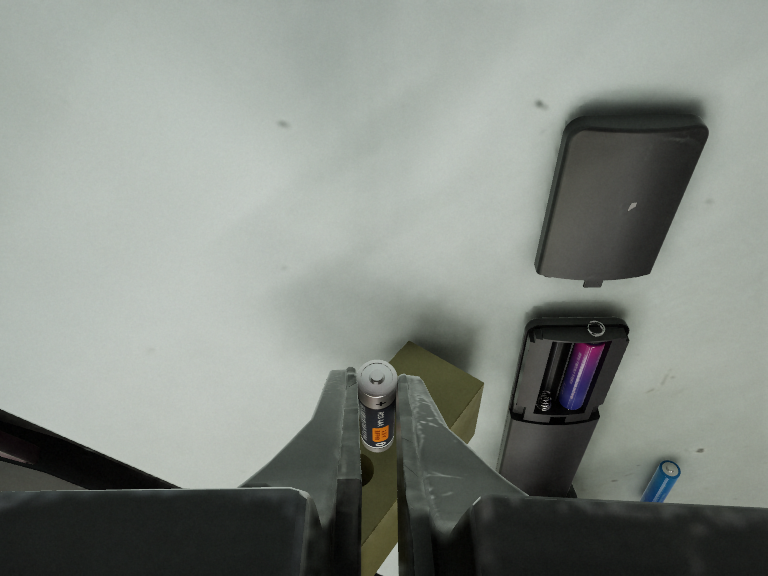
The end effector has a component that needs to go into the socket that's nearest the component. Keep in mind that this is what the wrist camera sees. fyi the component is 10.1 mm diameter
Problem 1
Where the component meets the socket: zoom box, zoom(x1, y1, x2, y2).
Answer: zoom(250, 320, 450, 520)
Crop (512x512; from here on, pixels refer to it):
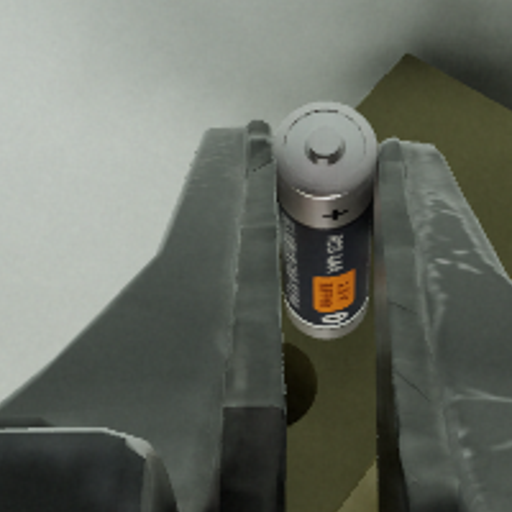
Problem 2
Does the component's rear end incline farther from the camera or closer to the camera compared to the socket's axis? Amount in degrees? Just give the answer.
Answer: closer, 11°
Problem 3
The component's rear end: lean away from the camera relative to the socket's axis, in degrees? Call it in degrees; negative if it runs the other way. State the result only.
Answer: -11
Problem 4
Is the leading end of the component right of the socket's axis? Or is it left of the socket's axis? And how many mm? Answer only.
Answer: right, 7.9 mm
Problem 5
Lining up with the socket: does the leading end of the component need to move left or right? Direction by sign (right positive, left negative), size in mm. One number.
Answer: -7.9
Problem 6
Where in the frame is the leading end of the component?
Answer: (326,299)
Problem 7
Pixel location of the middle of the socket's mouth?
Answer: (268,384)
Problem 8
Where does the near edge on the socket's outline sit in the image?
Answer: (271,431)
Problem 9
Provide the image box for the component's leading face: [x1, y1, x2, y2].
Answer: [284, 258, 368, 340]
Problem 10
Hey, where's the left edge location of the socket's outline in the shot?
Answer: (219,388)
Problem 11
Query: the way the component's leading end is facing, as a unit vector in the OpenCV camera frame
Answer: [-0.01, 0.56, 0.83]
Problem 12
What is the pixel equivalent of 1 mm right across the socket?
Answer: 7.7
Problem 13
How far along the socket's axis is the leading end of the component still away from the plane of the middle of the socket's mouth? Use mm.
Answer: 20.9 mm
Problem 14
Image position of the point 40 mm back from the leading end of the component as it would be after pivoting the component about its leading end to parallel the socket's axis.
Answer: (318,92)
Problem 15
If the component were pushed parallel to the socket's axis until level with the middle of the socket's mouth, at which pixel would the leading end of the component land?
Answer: (329,382)
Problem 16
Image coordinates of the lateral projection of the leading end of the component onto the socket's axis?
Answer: (260,301)
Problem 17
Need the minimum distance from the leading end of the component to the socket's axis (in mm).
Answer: 7.9 mm
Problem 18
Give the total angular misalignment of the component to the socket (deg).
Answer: 11°
